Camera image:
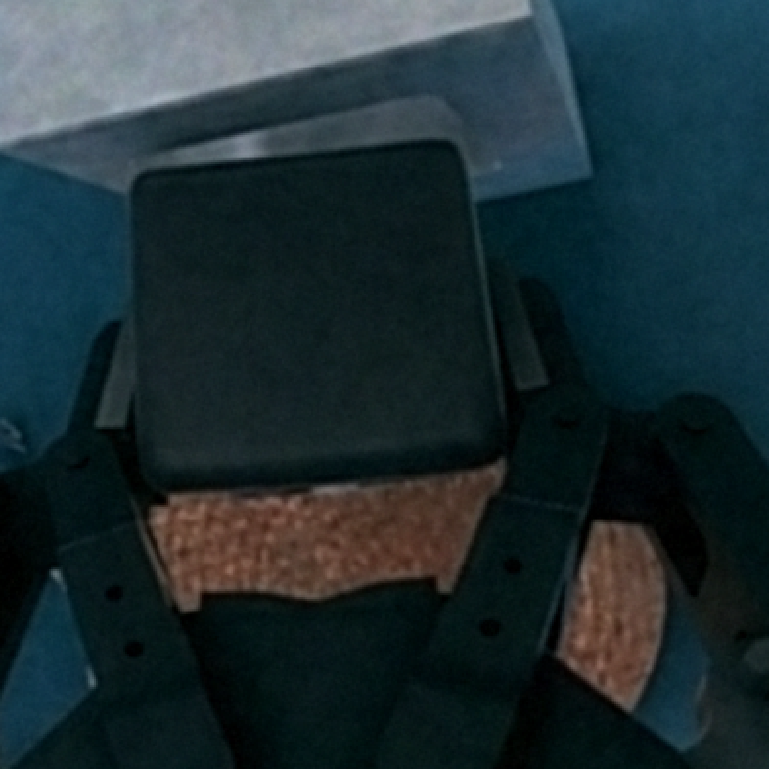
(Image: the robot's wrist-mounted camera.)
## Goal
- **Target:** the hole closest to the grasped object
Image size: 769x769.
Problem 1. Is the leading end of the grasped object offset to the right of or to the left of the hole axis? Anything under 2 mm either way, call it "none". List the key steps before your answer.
Leading end at (310, 202), hole at (333, 167)
Gap along the axis ≈ 6.5 mm
Pushed straight in, it lands at (306, 170)
Its miss has a component of 27.1 px left
Scale that way ≈ 5.0 px/mm
Offset = 27.1 / 5.0 = 5.4 mm
So: left

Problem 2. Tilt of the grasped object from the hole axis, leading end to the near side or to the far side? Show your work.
If it were straight, the grasped object would be seen about 78° from end-on
It's seen about 72° from end-on
Its back end leans 78 - 72 = 6° to the near side, so its leading end points to the far side
So: far side

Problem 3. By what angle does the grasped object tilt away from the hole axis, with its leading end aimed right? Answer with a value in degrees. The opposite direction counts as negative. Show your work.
Leading end at (310, 202)
50 mm back along its center line: (339, 455)
If it were straight, that would be at (340, 454)
The difference has a component of 0.9 px left
At about 5.37 px/mm, that's 0.9 / 5.37 = 0.2 mm
Its back end leans asin(0.2 / 50) = 0° that way
So: 0

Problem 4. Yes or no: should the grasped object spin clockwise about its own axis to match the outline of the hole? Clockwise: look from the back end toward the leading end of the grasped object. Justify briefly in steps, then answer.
Across its leading end, its midline runs from (176, 218) to (446, 183)
Matched to the hole, that would run from (190, 228) to (442, 171)
So it's rolled about 16° clockwise
So: no

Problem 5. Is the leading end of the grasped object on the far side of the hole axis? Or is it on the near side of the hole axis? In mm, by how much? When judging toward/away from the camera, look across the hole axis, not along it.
near side, 0.1 mm
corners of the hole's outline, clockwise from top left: (114, 161), (435, 90), (505, 170), (269, 215)
